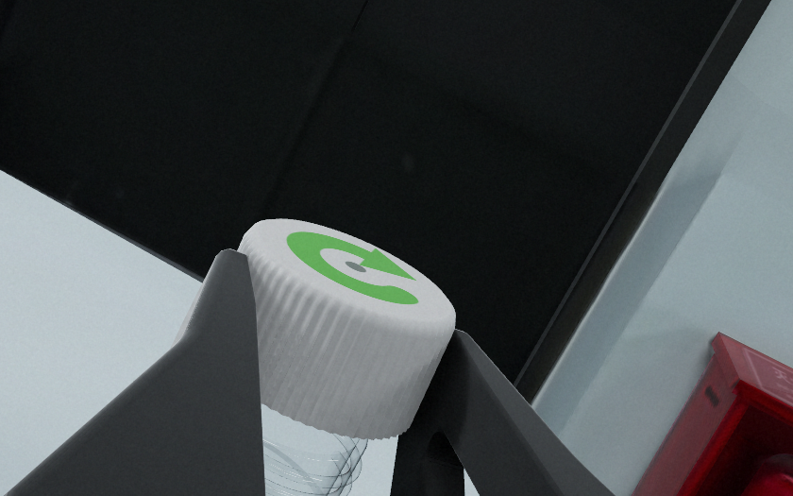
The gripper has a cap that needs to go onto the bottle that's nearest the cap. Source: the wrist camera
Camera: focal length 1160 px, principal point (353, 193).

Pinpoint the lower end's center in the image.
(307, 374)

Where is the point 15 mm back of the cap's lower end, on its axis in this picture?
(350, 279)

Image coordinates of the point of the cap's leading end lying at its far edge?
(325, 339)

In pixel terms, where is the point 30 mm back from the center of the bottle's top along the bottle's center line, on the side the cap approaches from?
(378, 215)

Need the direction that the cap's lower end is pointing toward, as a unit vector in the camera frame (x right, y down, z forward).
[-0.39, 0.89, 0.22]

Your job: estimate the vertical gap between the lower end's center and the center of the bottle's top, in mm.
5 mm

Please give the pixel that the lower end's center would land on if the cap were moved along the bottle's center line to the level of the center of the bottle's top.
(291, 404)

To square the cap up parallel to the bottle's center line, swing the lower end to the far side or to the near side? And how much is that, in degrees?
Far side, 2.9°

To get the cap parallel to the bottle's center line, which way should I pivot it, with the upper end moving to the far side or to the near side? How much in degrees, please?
Near side, 2.9°

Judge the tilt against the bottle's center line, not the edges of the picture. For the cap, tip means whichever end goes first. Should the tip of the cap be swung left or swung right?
It should be swung left.

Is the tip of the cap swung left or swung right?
It's swung right.

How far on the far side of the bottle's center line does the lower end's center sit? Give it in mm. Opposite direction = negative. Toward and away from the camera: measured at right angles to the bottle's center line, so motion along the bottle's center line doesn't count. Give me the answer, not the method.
0

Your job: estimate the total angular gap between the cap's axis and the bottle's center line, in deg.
4.6°

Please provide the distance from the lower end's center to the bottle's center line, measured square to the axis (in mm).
2 mm
